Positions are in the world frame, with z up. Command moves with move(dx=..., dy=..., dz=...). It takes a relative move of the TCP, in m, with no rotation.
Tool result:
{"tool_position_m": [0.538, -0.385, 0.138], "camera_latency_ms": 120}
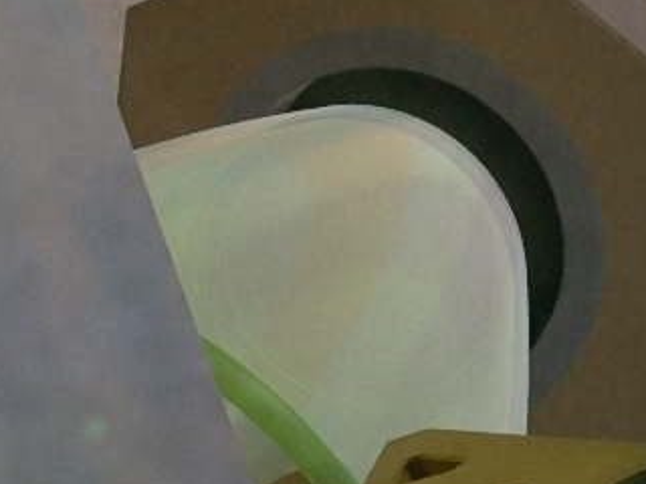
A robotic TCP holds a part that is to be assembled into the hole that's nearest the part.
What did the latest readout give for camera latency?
120 ms
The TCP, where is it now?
[0.538, -0.385, 0.138]
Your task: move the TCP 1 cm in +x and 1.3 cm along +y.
move(dx=0.010, dy=0.013, dz=0.000)
